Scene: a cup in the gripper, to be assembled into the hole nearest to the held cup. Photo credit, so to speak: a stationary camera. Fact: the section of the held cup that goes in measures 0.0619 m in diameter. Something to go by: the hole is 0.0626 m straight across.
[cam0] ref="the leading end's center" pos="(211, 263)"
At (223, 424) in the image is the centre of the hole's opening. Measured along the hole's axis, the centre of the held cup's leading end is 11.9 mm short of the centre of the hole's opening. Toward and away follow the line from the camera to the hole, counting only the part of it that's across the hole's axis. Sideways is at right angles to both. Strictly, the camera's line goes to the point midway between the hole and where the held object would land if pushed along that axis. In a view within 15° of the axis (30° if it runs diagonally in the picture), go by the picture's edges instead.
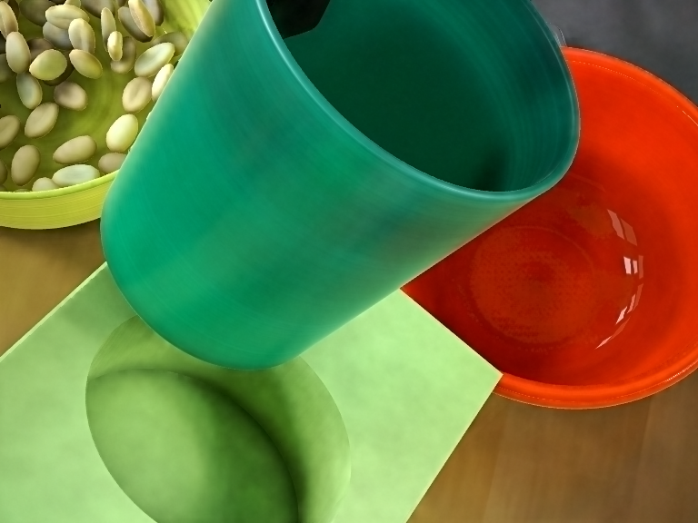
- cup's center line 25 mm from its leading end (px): (268, 201)
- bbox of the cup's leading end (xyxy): [97, 160, 317, 373]
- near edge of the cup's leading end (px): (152, 336)
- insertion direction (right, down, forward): [-0.47, 0.59, 0.66]
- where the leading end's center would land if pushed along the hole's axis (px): (189, 294)
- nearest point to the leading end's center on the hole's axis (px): (246, 395)

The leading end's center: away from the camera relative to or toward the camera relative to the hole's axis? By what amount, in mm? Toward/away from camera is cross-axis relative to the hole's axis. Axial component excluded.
away, 25.6 mm

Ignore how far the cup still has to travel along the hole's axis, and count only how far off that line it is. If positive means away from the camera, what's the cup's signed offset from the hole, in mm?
+25.6 mm

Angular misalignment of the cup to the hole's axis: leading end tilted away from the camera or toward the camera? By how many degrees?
0°

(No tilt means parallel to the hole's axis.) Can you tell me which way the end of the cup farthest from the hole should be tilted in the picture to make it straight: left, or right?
Left
